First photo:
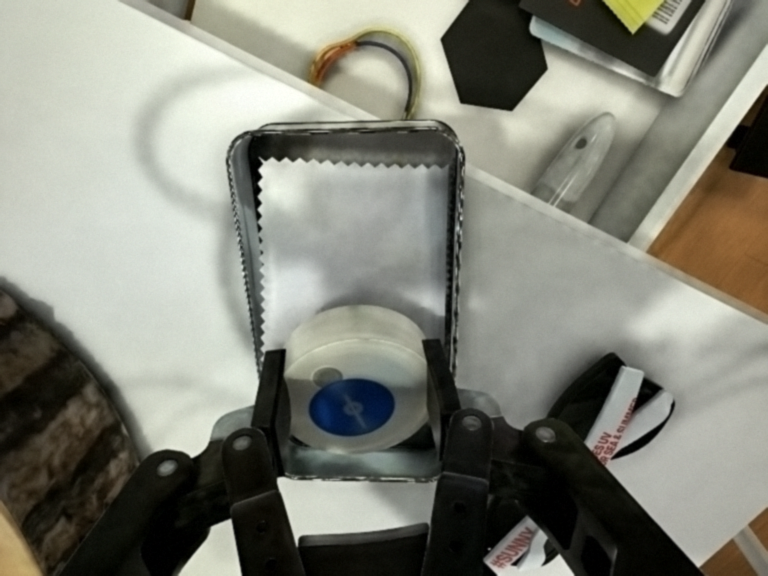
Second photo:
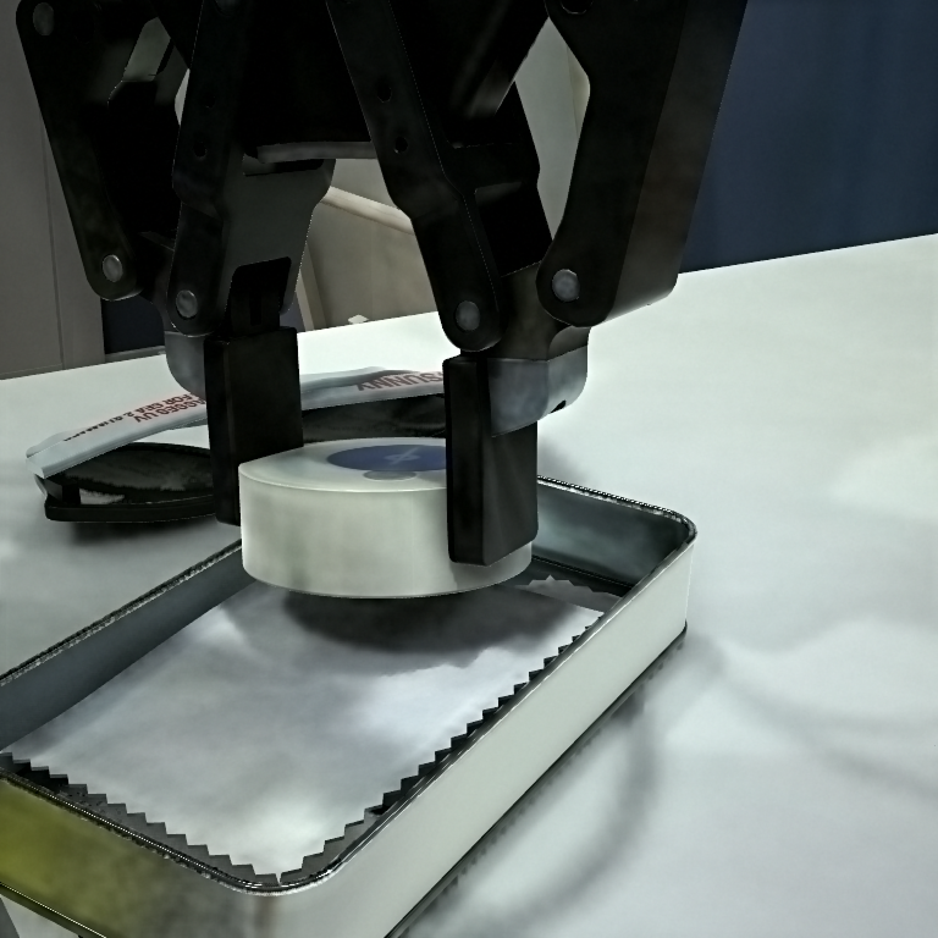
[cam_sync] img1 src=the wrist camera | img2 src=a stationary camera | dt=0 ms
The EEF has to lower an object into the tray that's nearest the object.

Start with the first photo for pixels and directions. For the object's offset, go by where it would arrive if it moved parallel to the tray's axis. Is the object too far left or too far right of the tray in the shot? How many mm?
Right, 3.5 mm
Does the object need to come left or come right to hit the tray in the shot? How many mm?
Left, 3.5 mm
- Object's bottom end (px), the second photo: (388, 560)
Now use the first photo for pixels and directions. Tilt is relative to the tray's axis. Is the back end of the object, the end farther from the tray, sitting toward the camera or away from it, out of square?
Away from it
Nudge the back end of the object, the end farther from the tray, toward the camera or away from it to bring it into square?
Toward the camera
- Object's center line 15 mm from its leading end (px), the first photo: (358, 391)
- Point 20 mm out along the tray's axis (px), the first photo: (346, 362)
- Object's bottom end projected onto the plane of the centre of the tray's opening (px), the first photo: (357, 354)
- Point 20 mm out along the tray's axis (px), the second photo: (368, 515)
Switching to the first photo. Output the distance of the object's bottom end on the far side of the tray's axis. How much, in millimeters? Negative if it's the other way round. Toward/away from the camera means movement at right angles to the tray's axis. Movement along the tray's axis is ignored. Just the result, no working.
8.4
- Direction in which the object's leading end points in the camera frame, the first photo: [-0.10, -0.55, 0.83]
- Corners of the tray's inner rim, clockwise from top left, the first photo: (225, 134), (462, 131), (447, 481), (275, 477)
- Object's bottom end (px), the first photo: (356, 363)
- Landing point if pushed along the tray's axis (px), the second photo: (387, 589)
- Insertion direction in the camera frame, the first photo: [0.06, -0.41, 0.91]
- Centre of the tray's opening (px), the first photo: (353, 334)
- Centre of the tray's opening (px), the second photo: (367, 609)
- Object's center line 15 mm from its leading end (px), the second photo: (386, 485)
